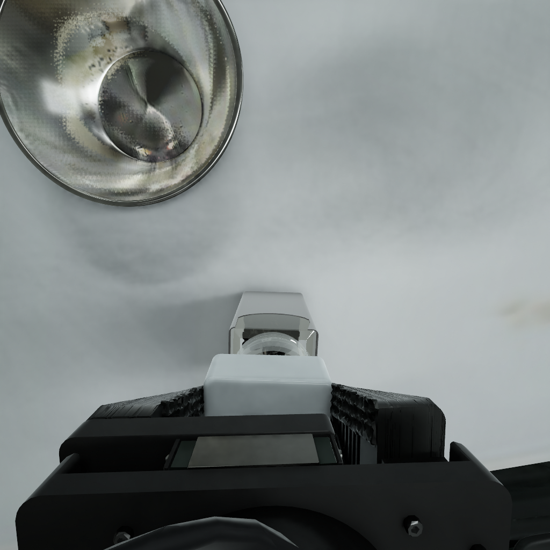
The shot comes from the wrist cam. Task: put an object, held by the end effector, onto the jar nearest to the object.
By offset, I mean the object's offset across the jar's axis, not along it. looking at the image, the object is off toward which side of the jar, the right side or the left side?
the left side
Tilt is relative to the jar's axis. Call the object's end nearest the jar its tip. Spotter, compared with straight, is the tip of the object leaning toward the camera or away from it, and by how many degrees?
Toward the camera, 2°
